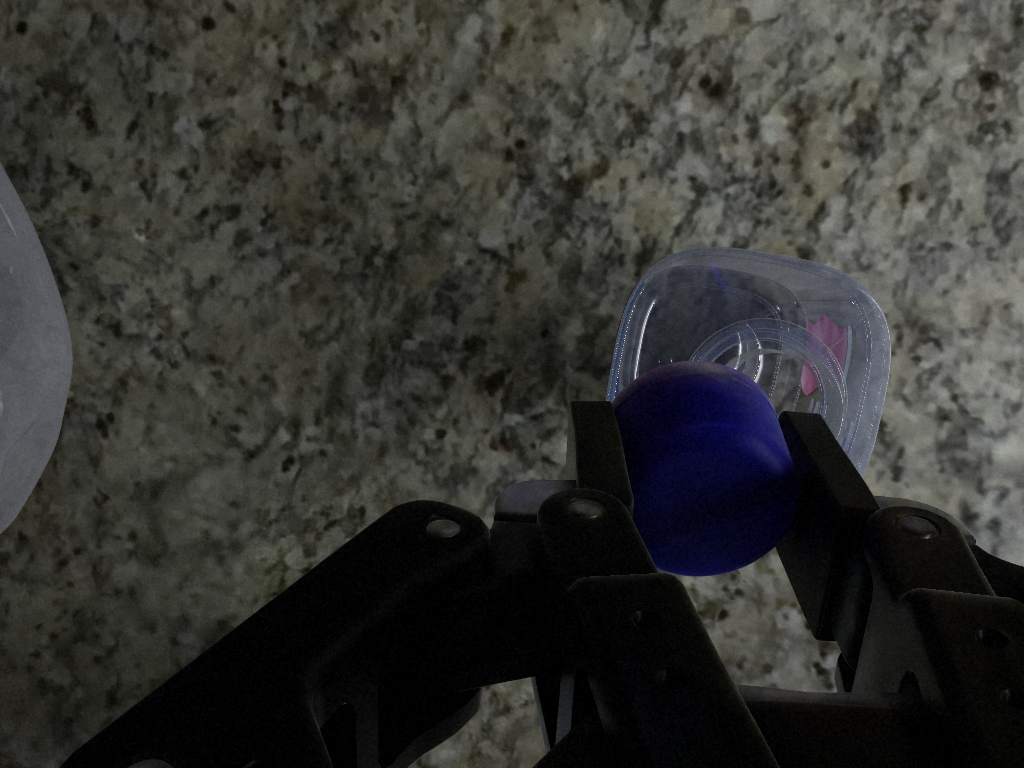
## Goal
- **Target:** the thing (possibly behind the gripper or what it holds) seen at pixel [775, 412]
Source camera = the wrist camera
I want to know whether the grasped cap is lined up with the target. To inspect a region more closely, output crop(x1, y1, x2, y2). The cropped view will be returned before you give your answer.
crop(420, 200, 910, 690)
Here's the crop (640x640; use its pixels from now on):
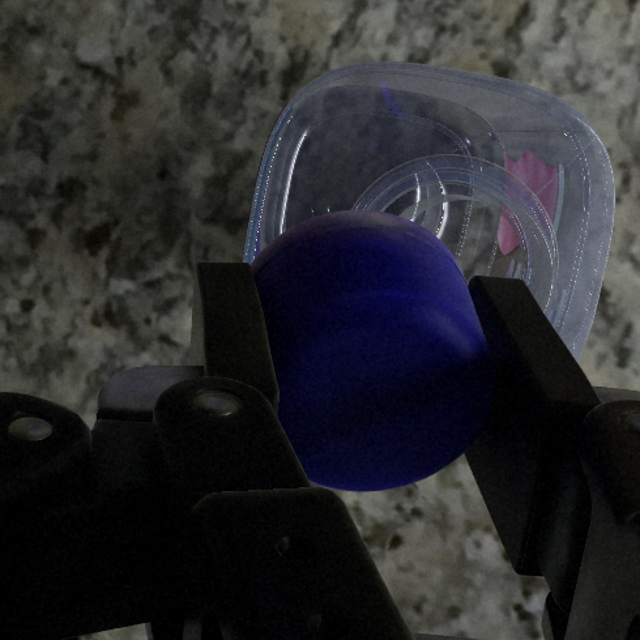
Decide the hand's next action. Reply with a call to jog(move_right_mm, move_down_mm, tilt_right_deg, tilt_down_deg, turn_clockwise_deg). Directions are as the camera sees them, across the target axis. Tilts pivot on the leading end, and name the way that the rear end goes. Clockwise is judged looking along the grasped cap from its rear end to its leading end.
jog(16.2, -3.6, -5, -24, 0)
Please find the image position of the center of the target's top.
(463, 277)
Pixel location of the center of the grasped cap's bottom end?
(350, 309)
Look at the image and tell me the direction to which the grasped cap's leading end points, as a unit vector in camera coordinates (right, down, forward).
[0.03, -0.49, 0.87]
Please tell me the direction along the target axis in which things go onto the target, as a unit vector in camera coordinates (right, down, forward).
[0.12, -0.09, 0.99]
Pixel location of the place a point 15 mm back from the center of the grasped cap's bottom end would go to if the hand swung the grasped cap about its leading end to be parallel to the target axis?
(357, 326)
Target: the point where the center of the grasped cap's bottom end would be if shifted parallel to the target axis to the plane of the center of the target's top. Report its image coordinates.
(346, 300)
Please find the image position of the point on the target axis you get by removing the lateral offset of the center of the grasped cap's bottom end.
(473, 285)
